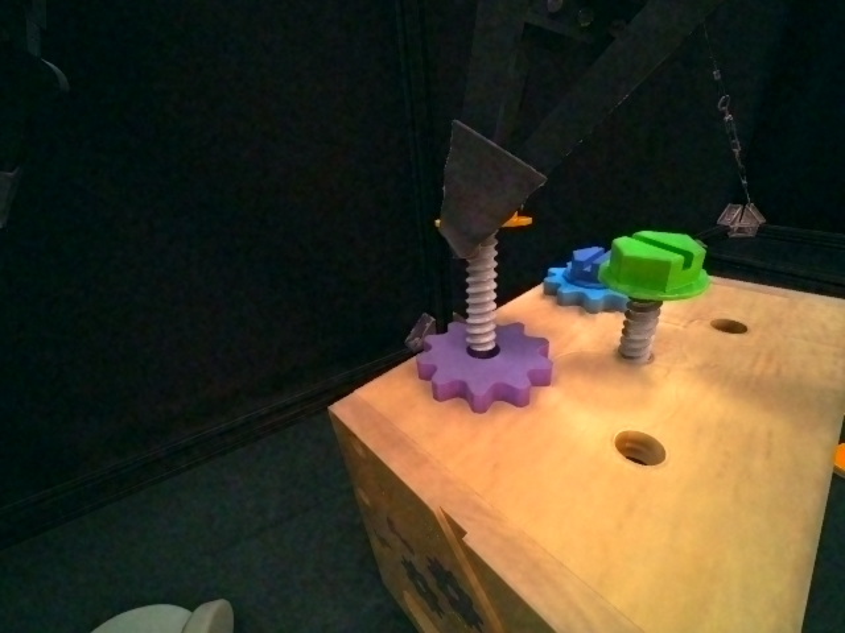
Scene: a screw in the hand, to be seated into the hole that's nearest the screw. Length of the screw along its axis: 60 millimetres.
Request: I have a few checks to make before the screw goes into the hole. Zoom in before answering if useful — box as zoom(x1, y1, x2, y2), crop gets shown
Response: zoom(430, 230, 610, 410)
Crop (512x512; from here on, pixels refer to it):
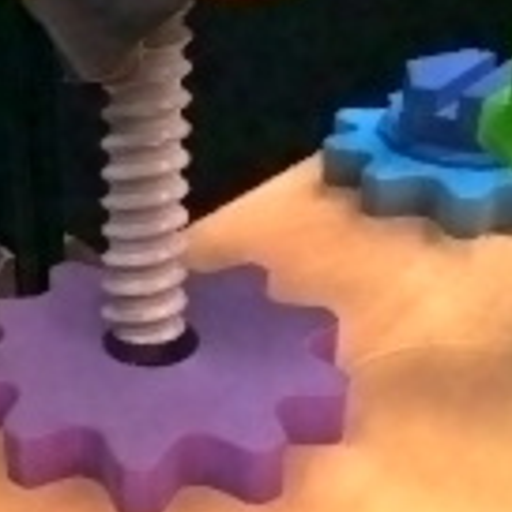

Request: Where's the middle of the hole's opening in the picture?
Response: (150,339)

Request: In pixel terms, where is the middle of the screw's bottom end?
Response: (146,329)

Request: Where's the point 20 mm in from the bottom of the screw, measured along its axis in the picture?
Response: (148,191)

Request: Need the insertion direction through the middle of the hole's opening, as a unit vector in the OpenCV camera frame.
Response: [0.10, 0.88, 0.46]

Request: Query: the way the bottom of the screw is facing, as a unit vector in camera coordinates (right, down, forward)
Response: [0.04, 0.95, 0.30]

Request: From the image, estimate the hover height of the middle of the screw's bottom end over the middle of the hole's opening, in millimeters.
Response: 1.8

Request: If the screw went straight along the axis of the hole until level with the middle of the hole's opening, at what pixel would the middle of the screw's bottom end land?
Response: (146,340)

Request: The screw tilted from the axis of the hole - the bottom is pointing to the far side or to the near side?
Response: Near side

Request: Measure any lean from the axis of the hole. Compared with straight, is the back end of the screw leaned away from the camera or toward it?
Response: Away from the camera

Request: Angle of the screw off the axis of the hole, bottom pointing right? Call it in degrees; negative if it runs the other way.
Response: -2

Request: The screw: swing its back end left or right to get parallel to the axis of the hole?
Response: Left
